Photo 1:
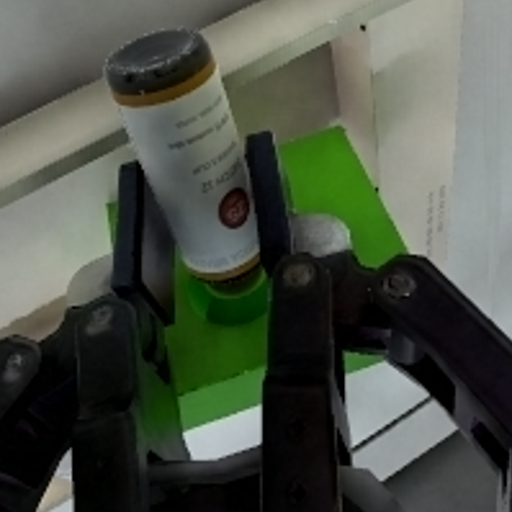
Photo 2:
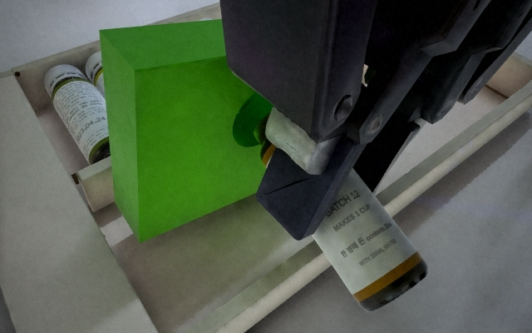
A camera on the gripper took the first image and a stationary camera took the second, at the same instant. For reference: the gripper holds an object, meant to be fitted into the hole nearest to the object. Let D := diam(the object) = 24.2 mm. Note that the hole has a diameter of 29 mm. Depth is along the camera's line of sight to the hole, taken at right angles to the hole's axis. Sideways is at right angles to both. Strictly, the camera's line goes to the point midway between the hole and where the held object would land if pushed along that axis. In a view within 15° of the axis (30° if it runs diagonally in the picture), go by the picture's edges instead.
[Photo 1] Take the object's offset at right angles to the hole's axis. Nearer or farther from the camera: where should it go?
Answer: farther
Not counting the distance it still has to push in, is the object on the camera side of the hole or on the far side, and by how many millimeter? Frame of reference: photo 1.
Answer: On the camera side, 3 mm.
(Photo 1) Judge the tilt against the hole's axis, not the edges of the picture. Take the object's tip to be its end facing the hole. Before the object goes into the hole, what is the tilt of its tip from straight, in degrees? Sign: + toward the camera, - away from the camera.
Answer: +13°
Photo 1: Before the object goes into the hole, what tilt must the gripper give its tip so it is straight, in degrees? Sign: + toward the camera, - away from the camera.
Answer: -13°
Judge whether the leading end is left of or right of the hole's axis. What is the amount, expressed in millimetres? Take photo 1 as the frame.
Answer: right, 1 mm
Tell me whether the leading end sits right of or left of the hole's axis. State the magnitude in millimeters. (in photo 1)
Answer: right, 1 mm
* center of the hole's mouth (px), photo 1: (235, 280)
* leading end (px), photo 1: (235, 274)
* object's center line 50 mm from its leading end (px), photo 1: (181, 127)
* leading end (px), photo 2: (274, 122)
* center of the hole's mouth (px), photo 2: (263, 116)
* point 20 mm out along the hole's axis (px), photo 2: (297, 147)
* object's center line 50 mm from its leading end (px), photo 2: (358, 236)
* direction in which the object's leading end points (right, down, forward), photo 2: [-0.53, -0.78, 0.34]
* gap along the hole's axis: 7 mm
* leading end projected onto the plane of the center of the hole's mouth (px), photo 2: (262, 111)
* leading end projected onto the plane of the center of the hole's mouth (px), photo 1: (241, 287)
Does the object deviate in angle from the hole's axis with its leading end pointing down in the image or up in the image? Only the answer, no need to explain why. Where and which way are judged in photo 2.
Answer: up
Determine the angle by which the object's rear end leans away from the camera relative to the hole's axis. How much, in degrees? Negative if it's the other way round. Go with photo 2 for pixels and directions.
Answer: 8
